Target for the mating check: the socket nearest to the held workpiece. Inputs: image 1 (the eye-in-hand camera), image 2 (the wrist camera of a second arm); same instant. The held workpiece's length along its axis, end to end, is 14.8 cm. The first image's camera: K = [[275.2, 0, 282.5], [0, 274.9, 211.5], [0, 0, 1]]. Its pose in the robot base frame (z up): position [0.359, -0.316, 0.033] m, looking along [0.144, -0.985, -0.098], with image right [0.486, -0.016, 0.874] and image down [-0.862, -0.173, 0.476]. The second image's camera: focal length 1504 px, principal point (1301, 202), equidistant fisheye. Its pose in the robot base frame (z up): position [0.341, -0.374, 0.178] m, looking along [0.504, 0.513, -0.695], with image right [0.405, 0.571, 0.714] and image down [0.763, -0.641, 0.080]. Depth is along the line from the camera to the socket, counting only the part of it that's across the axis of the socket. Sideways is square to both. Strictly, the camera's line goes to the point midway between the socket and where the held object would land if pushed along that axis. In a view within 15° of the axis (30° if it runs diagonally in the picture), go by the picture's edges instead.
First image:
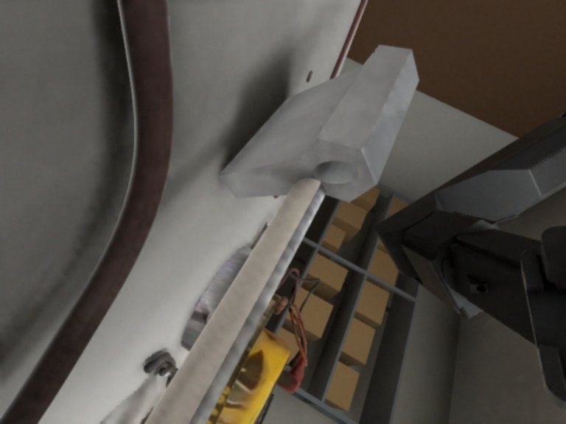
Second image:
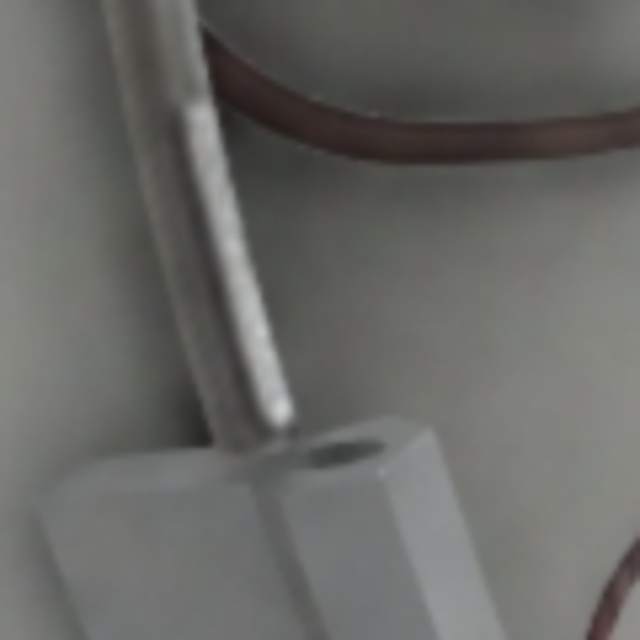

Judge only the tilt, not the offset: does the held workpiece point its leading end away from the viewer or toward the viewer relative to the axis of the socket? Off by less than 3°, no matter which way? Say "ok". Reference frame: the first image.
ok

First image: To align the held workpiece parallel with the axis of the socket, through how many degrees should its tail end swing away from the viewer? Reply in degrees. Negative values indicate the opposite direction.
1

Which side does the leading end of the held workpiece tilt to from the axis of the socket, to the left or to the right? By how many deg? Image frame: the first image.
1° left

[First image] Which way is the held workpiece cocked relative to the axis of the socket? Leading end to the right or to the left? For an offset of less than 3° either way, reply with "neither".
neither

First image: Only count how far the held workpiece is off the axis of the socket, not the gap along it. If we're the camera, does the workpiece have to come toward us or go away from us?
toward us

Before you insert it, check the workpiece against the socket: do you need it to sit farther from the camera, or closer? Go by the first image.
Closer

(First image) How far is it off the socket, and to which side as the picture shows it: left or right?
3.7 mm to the left

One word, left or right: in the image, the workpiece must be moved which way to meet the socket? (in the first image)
right
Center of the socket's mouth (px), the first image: (334, 172)
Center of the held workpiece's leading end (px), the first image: (310, 184)
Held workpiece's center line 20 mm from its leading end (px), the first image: (276, 244)
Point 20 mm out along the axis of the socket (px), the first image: (299, 236)
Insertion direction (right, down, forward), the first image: [0.45, -0.72, 0.53]
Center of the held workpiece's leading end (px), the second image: (263, 461)
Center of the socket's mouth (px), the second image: (336, 454)
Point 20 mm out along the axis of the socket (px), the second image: (275, 249)
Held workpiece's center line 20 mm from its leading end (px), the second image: (204, 258)
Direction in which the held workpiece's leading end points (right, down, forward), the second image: [0.12, 0.96, 0.25]
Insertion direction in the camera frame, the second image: [0.13, 0.96, 0.25]
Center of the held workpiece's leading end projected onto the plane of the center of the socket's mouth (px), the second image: (265, 468)
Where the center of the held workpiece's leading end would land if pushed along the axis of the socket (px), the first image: (311, 182)

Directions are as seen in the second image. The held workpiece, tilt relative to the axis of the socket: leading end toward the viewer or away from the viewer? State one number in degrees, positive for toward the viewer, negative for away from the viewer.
-1
